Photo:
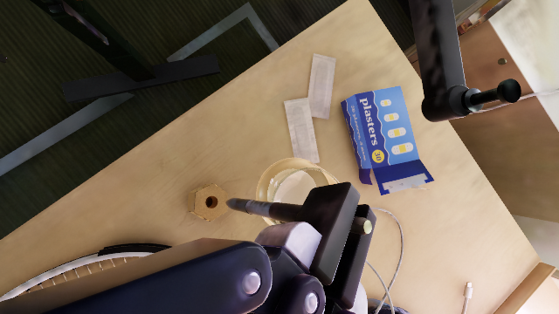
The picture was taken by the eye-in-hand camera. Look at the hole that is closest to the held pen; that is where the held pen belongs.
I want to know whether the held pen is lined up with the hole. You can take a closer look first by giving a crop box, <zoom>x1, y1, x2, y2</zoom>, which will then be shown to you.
<zoom>170, 140, 270, 240</zoom>
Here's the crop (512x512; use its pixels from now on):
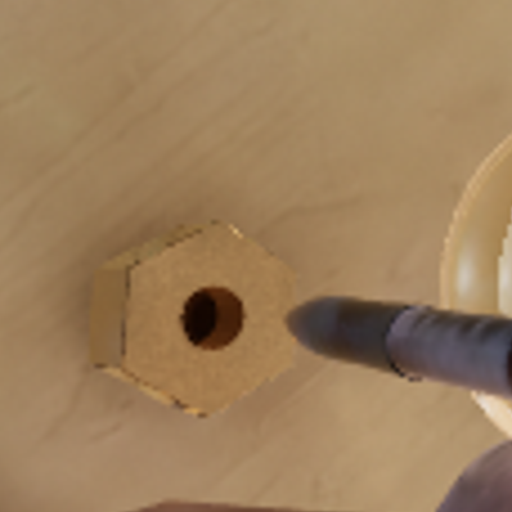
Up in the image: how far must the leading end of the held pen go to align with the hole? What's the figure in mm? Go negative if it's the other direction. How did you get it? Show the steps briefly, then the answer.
Leading end at (287, 319), hole at (213, 317)
Gap along the axis ≈ 63.3 mm
Pushed straight in, it lands at (195, 314)
Its miss has a component of 3.8 px up in the image
Scale that way ≈ 4.73 px/mm
Offset = 3.8 / 4.73 = 0.8 mm
Answer: -0.8
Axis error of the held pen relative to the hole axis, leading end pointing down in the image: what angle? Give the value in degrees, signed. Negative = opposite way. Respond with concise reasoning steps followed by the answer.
Leading end at (287, 319)
50 mm back along its center line: (417, 341)
If it were straight, that would be at (405, 326)
The difference has a component of 15.9 px down in the image
At about 7.74 px/mm, that's 15.9 / 7.74 = 2.1 mm
Its rear end leans asin(2.1 / 50) = 2° that way, so its leading end points up in the image
Answer: -2
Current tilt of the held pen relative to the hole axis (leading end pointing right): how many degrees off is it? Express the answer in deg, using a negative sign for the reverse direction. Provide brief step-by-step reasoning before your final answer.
Leading end at (287, 319)
50 mm back along its center line: (417, 341)
If it were straight, that would be at (405, 326)
The difference has a component of 12.8 px right
At about 7.0 px/mm, that's 12.8 / 7.0 = 1.8 mm
Its rear end leans asin(1.8 / 50) = 2° that way, so its leading end points left
Answer: -2
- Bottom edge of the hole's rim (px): (211, 350)
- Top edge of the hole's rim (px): (215, 285)
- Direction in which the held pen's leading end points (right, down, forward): [-0.54, 0.11, 0.83]
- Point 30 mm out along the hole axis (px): (253, 320)
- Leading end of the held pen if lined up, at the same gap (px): (308, 323)
